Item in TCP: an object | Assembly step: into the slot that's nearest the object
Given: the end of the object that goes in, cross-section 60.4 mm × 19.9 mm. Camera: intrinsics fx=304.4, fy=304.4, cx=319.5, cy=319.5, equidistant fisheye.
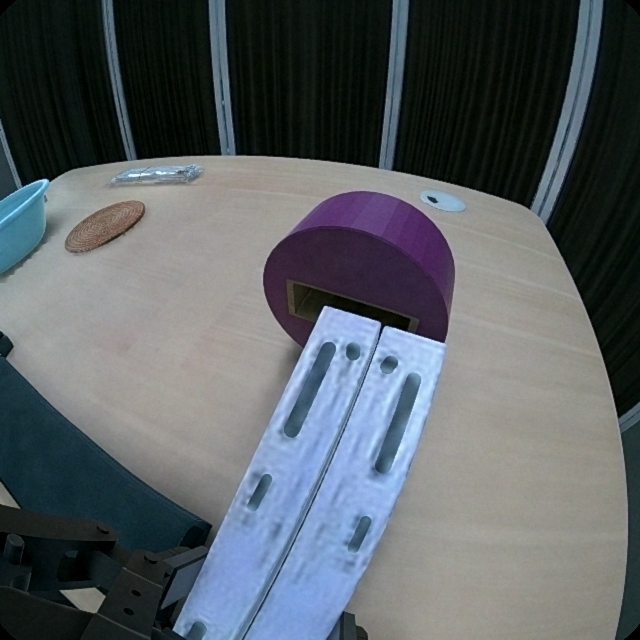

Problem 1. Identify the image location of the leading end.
(384, 332)
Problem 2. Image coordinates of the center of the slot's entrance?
(348, 316)
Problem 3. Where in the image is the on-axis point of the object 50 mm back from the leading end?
(346, 430)
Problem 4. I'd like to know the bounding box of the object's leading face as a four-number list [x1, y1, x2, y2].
[325, 303, 448, 359]
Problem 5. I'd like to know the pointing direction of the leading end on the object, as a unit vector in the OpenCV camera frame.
[0.39, -0.83, 0.40]
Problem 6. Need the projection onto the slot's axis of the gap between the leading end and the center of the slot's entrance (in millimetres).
11.0 mm
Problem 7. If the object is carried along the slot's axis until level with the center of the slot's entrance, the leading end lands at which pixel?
(389, 317)
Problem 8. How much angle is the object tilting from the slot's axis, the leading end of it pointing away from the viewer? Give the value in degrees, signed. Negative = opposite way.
-16
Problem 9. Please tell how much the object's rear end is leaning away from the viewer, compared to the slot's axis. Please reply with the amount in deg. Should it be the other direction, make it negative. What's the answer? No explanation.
16
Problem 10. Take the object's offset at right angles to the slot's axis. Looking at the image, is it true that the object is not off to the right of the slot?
No
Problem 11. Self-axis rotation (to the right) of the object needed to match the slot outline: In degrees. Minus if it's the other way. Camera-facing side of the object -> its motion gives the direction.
-1
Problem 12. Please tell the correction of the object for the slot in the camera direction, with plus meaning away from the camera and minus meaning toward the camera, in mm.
+12.1 mm
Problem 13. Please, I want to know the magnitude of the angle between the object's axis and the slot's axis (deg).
16°
